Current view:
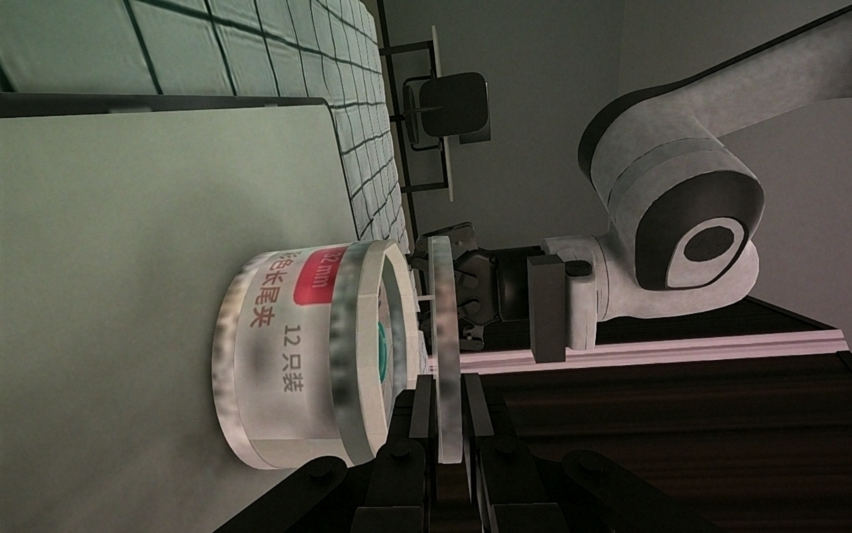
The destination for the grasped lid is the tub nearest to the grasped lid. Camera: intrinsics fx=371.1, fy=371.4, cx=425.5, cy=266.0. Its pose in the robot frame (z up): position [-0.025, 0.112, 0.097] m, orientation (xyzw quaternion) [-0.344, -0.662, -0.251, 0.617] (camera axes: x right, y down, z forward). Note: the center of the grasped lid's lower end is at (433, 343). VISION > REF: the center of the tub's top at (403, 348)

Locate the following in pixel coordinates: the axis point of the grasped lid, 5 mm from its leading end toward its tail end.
(443, 342)
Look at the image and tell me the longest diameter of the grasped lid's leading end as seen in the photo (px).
226 px
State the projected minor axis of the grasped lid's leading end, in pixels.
3 px
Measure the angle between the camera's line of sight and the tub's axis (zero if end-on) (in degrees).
79.2°
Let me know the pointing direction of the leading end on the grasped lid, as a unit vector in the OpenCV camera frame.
[-1.00, 0.05, 0.02]
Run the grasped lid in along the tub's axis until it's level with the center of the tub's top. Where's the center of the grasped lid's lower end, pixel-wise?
(407, 345)
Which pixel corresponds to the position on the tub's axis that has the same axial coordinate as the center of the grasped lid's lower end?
(431, 346)
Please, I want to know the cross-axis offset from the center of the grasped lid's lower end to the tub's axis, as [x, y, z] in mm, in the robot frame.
[5.6, -7.6, 0.0]
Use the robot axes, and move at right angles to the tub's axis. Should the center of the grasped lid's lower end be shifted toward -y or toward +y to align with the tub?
-y
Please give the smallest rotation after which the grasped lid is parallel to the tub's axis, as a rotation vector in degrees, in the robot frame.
[6, 1, 0]
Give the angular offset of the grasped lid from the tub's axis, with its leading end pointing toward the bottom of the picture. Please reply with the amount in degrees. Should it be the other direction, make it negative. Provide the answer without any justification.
-1.4
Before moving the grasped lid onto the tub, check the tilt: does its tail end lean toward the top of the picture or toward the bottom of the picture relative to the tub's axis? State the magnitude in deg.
down, 1.4°
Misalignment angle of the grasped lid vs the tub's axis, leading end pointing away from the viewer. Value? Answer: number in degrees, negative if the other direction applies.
-5.7
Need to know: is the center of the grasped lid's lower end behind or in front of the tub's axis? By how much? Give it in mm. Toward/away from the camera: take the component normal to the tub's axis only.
Hard to tell from this view: probably between 4 mm behind and 15 mm behind. I'd look again from closer, or from another side.
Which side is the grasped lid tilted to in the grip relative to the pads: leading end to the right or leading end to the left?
left
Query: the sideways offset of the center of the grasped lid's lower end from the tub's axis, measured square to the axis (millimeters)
9 mm
